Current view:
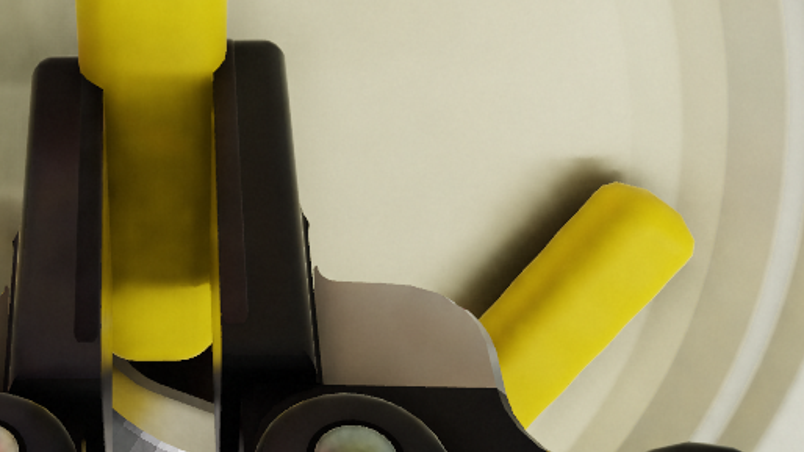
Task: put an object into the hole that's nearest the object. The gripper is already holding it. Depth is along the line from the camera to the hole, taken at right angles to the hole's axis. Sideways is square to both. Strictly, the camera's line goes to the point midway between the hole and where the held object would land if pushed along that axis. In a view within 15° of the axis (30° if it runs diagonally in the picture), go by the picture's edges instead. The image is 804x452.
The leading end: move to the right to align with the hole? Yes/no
Yes
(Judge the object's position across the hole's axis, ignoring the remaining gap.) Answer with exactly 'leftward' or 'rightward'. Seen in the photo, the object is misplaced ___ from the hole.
leftward
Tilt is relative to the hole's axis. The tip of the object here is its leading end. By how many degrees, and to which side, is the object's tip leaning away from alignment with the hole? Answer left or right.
25 degrees, right
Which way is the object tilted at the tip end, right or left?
Right
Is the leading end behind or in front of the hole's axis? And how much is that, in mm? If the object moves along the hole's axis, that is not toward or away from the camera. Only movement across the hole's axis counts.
In front, 4 mm
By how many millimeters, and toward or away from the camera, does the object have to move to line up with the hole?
4 mm away from the camera.
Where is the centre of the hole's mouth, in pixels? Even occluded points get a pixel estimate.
[183, 349]
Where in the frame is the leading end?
[157, 343]
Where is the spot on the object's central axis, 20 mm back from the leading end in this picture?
[154, 182]
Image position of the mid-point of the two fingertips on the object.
[153, 136]
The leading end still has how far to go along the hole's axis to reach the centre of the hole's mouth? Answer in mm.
2 mm
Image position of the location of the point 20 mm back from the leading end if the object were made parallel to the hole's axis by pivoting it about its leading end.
[254, 198]
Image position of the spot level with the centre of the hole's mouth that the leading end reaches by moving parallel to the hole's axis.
[149, 355]
